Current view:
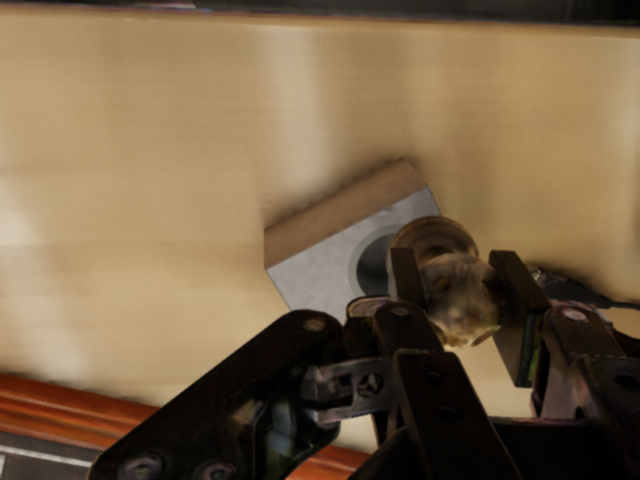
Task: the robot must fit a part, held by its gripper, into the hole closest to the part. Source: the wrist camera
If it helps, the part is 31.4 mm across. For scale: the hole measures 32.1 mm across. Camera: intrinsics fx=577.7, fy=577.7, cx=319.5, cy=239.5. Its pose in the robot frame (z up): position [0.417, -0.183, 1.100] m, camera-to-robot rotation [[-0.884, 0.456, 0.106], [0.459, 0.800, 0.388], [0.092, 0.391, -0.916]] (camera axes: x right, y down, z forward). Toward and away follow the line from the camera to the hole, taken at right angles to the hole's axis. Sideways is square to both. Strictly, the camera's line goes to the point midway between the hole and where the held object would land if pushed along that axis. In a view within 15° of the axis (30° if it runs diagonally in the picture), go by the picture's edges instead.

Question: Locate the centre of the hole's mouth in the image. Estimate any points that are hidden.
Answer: (396, 269)
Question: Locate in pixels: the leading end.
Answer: (431, 260)
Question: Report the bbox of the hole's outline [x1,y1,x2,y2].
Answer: [356, 232, 435, 305]
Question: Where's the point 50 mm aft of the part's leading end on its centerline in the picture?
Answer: (459, 307)
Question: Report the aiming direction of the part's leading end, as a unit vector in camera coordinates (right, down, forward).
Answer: [0.04, -0.21, 0.98]
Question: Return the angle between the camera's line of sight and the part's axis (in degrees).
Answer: 17°
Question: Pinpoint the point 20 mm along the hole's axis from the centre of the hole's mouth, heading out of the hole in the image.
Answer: (407, 293)
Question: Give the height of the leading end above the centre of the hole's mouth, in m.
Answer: 0.0261 m
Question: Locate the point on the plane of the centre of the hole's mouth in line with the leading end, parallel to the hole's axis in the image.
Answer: (413, 231)
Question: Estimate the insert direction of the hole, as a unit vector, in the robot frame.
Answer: [0.00, 0.00, -1.00]
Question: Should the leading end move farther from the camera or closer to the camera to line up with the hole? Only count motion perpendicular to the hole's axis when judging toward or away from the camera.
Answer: farther
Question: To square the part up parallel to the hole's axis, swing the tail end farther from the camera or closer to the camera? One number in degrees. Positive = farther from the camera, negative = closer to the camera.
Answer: 13
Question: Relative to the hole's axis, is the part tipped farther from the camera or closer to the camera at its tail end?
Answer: closer
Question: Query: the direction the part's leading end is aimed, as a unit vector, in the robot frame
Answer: [-0.03, 0.23, -0.97]
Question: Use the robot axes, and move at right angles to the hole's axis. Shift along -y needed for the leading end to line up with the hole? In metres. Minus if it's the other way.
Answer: -0.0116
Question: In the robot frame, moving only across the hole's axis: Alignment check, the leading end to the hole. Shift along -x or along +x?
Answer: +x
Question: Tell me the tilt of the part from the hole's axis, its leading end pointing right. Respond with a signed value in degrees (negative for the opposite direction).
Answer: 1
